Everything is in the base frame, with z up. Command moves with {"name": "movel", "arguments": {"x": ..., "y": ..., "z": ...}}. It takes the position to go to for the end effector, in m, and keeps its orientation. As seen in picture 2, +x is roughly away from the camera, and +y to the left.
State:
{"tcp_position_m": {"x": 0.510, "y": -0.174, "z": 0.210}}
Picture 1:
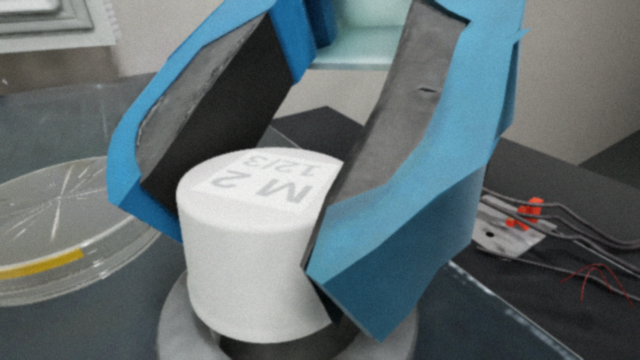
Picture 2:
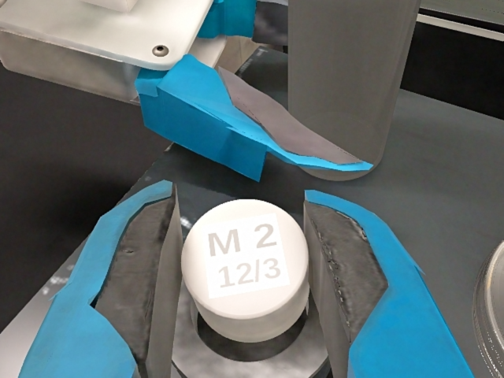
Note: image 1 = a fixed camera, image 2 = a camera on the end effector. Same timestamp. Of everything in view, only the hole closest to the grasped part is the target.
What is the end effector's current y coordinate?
-0.174
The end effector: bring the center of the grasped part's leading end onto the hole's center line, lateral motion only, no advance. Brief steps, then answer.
Now at {"x": 0.510, "y": -0.174, "z": 0.210}
Move by {"x": -0.003, "y": 0.002, "z": 0.000}
x: 0.510 - 0.003 = 0.507
y: -0.174 + 0.002 = -0.172
z: 0.210 + 0.000 = 0.210
Final answer: {"name": "movel", "arguments": {"x": 0.507, "y": -0.172, "z": 0.210}}
